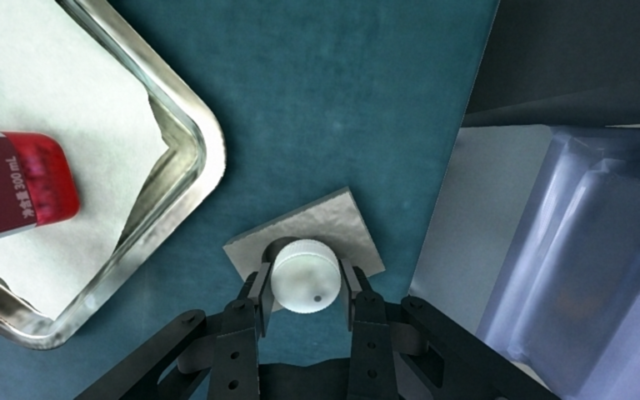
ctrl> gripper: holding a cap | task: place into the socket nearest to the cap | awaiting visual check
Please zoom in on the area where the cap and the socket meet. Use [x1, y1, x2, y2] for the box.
[240, 200, 380, 340]
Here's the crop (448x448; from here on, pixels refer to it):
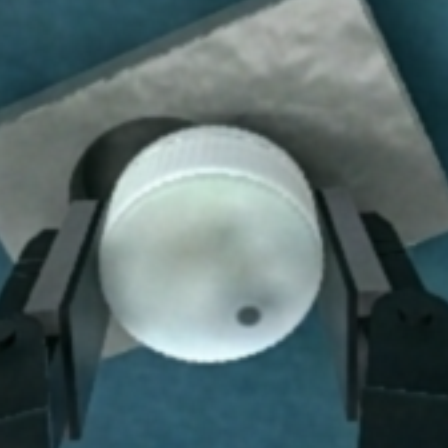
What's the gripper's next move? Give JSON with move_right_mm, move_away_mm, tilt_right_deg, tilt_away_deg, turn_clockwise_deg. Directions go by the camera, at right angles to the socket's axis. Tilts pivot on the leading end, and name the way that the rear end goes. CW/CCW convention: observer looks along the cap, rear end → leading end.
{"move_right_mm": -9.9, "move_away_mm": 4.5, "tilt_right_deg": -6, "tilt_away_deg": 0, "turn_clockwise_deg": 0}
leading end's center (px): x=212, y=215
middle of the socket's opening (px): x=165, y=207
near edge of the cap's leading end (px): x=236, y=125
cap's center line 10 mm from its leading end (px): x=212, y=246
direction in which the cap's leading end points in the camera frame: [-0.05, -0.28, 0.96]
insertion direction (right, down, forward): [0.05, -0.26, 0.96]
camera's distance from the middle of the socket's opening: 15.5 cm
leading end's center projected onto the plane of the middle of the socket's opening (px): x=215, y=200
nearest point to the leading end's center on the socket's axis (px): x=160, y=222
